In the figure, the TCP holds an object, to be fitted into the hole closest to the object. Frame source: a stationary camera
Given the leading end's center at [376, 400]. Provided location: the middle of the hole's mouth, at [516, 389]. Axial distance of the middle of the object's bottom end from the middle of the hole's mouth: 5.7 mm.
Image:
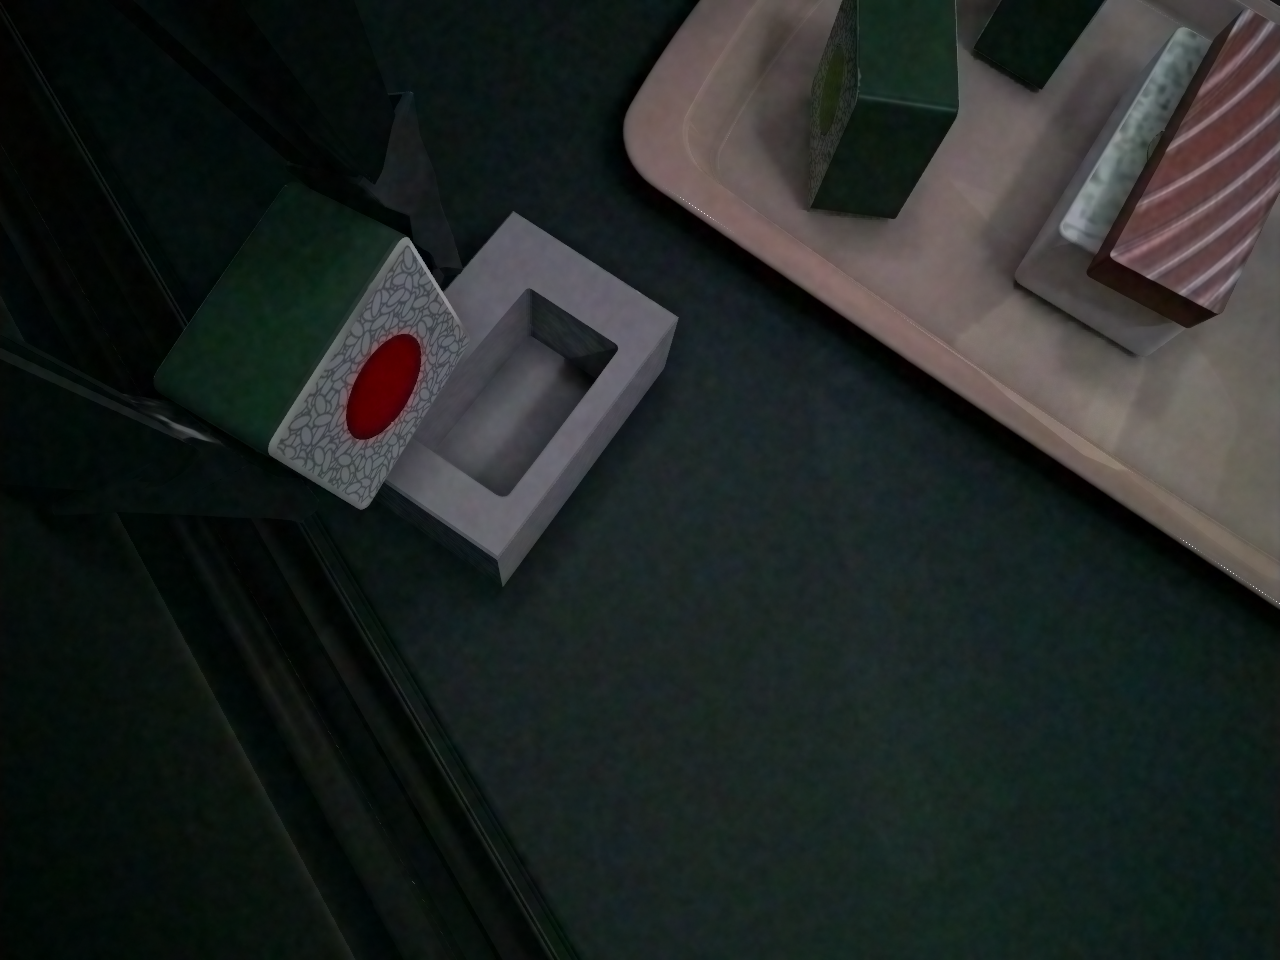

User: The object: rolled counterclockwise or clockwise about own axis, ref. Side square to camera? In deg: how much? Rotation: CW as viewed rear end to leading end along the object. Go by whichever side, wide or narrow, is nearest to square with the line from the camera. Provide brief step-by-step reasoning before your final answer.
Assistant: Across its leading end, its midline runs from [320, 487] to [429, 317]
Square to the camera, that would run from [306, 476] to [444, 326]
So it's rolled about 11° counterclockwise
Answer: counterclockwise, 11 degrees
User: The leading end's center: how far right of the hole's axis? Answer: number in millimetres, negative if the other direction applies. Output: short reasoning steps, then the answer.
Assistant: Leading end at [376, 400], hole at [516, 389]
Gap along the axis ≈ 5.7 mm
Pushed straight in, it lands at [381, 412]
Its miss has a component of 136.8 px left
Scale that way ≈ 5.4 px/mm
Offset = 136.8 / 5.4 = 25.3 mm
Answer: -25.3
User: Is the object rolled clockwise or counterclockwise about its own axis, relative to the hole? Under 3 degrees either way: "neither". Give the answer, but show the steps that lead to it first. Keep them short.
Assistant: Across its leading end, its midline runs from [320, 487] to [429, 317]
Matched to the hole, that would run from [315, 484] to [435, 320]
So it's rolled about 4° counterclockwise
Answer: counterclockwise
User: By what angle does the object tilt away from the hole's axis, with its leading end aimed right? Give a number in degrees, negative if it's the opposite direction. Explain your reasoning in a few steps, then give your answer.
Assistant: Leading end at [376, 400]
30 mm back along its center line: [298, 333]
If it were straight, that would be at [343, 323]
The difference has a component of 46.4 px left
At about 6.91 px/mm, that's 46.4 / 6.91 = 6.7 mm
Its rear end leans asin(6.7 / 30) = 13° that way, so its leading end points right
Answer: 13
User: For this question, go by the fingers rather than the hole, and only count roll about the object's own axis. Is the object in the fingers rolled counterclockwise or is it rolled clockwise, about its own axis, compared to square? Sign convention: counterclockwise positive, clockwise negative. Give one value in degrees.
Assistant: 3
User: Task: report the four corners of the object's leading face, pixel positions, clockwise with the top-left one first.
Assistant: [385, 294], [475, 340], [366, 513], [276, 461]
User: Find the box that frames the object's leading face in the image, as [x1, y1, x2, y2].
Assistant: [276, 294, 475, 513]
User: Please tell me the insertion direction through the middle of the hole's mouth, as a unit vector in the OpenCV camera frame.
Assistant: [-0.10, 0.31, 0.95]
